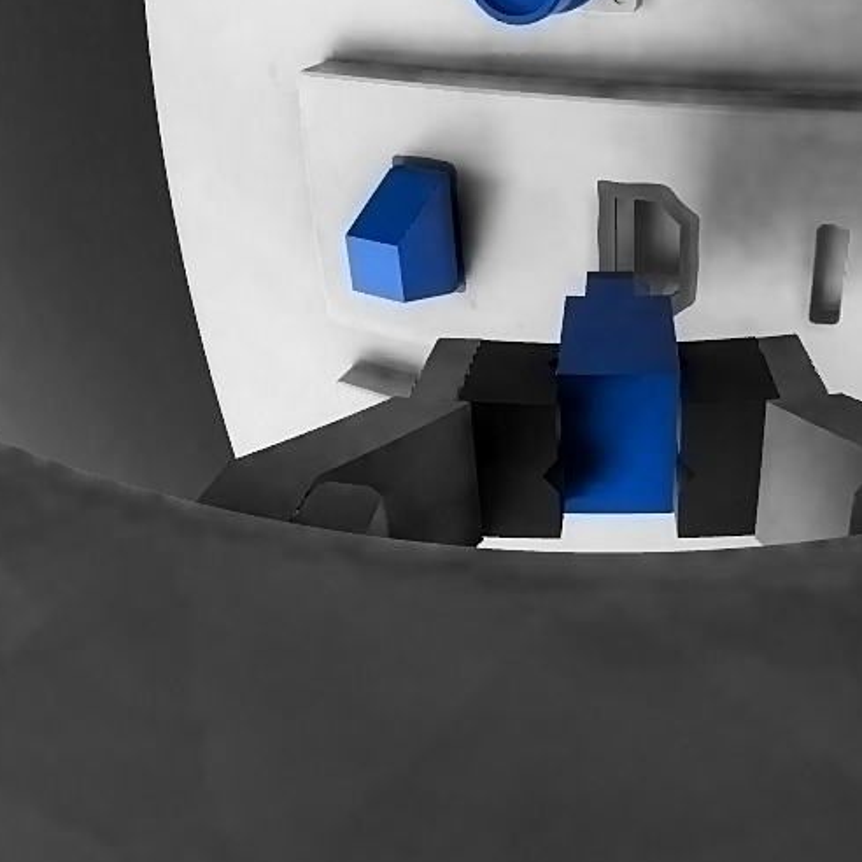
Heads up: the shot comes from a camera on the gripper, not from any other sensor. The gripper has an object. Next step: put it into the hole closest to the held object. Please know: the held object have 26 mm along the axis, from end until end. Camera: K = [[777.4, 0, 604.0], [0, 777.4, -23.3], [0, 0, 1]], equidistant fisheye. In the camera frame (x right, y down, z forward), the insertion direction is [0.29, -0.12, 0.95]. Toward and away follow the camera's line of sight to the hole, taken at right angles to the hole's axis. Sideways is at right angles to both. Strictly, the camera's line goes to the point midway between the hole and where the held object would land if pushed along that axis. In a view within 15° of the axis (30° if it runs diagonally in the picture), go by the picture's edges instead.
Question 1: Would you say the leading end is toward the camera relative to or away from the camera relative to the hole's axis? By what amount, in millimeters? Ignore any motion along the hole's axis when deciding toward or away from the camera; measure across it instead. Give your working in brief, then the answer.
Leading end at (618, 323), hole at (647, 256)
Gap along the axis ≈ 15.8 mm
Pushed straight in, it lands at (647, 270)
Its miss has a component of 12.1 px away from the camera
Scale that way ≈ 5.61 px/mm
Offset = 12.1 / 5.61 = 2.2 mm
Answer: away, 2.2 mm
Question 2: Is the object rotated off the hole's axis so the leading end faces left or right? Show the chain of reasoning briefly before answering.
Leading end at (618, 323)
20 mm back along its center line: (618, 415)
If it were straight, that would be at (569, 410)
The difference has a component of 45.5 px right
At about 8.87 px/mm, that's 45.5 / 8.87 = 5.1 mm
Its rear end leans asin(5.1 / 20) = 15° that way, so its leading end points left
Answer: left
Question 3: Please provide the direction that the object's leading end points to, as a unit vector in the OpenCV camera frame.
[0.02, -0.13, 0.99]
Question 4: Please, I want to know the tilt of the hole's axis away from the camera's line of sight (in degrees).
31°
